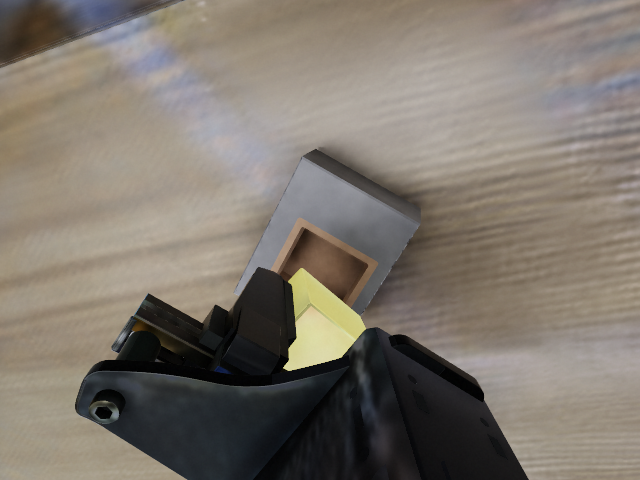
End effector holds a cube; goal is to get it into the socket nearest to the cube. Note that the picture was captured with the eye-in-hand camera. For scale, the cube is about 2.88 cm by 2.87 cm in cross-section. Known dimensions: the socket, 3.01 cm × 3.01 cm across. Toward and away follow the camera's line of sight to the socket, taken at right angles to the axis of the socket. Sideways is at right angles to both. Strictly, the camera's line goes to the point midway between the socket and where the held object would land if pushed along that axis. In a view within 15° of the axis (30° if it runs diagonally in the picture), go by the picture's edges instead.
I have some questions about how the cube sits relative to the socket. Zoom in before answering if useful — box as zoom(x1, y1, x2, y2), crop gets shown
zoom(160, 130, 430, 400)
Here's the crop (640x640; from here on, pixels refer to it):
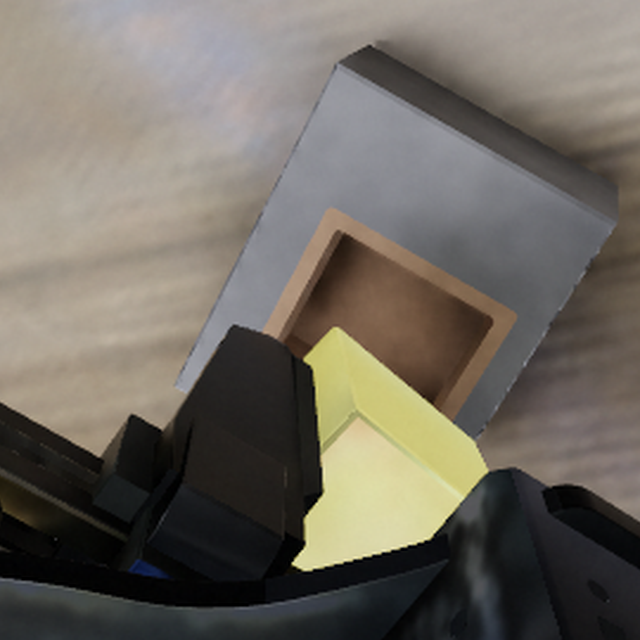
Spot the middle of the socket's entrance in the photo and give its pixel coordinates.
(374, 346)
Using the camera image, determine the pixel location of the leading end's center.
(341, 453)
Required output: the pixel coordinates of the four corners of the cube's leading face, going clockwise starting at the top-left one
(334, 323), (476, 442), (347, 576), (201, 465)
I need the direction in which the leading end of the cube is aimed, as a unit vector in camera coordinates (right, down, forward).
[-0.12, -0.26, 0.96]
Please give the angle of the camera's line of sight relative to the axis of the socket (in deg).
25°
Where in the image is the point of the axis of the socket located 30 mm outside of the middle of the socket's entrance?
(330, 423)
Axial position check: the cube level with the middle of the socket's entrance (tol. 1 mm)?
No
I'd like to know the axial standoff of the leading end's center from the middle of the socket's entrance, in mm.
27 mm
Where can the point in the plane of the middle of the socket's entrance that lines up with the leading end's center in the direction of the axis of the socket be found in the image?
(379, 379)
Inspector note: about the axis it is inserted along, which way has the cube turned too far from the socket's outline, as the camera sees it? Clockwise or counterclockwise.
clockwise
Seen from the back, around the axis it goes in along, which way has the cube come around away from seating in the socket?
Clockwise
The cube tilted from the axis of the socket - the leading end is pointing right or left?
Left
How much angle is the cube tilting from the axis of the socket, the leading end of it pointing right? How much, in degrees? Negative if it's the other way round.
-16
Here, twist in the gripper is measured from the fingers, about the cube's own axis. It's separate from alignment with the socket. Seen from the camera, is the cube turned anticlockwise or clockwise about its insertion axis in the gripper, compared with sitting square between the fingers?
Clockwise
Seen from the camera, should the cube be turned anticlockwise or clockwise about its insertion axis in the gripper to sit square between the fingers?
Anticlockwise
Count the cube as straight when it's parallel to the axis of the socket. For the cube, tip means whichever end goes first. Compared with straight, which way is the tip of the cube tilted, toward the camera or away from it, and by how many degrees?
Away from the camera, 11°
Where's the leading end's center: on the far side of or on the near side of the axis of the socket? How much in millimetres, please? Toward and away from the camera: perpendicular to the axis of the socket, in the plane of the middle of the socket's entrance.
Far side, 5 mm
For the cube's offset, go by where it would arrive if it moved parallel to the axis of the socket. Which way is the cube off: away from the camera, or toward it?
away
